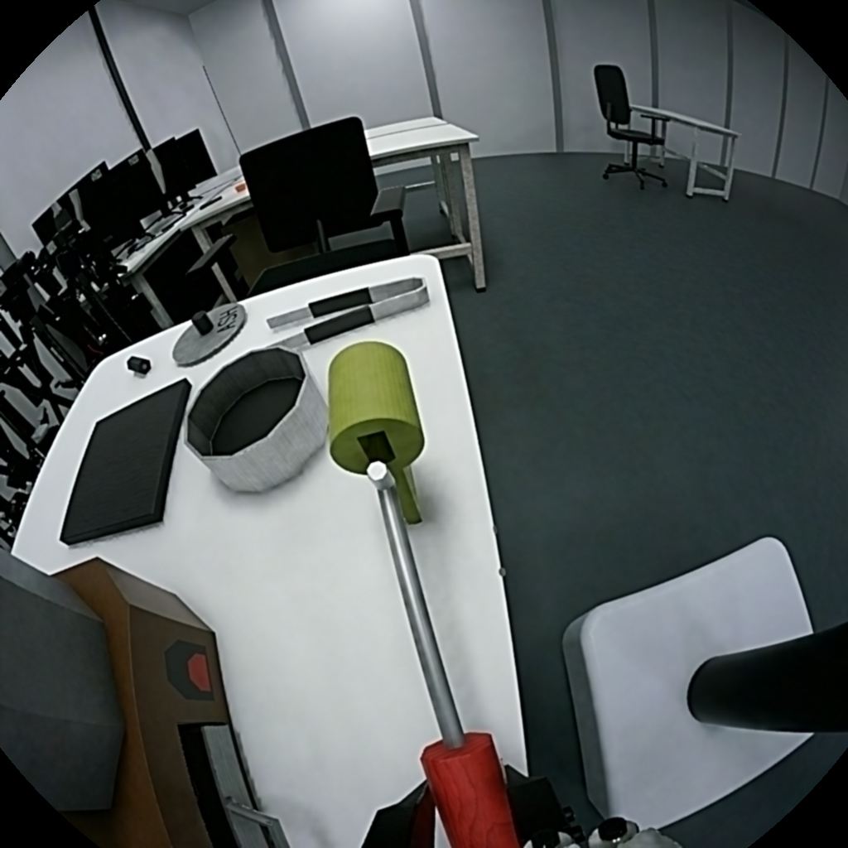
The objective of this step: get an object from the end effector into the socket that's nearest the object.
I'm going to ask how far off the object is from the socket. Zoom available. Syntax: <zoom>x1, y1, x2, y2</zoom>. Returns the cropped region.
<zoom>230, 360, 500, 630</zoom>
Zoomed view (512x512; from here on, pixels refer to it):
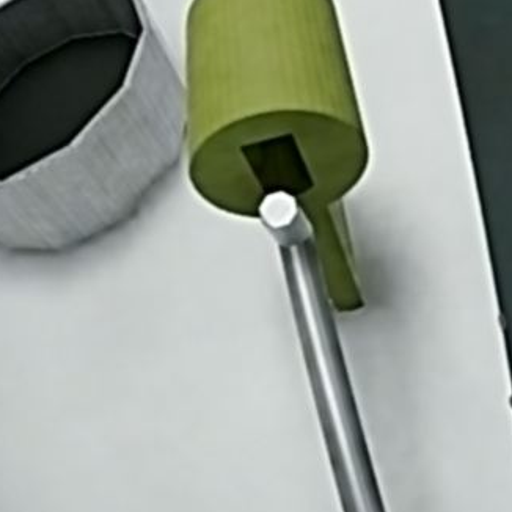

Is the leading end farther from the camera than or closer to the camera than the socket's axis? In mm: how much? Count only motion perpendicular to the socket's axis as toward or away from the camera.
closer, 2.9 mm

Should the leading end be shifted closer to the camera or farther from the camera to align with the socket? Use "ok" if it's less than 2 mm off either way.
farther

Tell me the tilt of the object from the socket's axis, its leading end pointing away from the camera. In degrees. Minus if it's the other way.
-9

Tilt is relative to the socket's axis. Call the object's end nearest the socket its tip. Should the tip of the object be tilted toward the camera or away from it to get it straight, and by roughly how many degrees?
Away from the camera, 9°
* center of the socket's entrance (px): [279, 169]
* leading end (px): [284, 210]
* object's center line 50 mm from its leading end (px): [346, 462]
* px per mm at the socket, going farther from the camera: 2.8
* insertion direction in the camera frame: [-0.18, -0.76, 0.63]
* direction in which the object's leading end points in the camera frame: [-0.25, -0.83, 0.50]
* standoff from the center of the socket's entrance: 12.0 mm
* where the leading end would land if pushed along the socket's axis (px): [278, 161]
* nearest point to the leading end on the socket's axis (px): [286, 217]
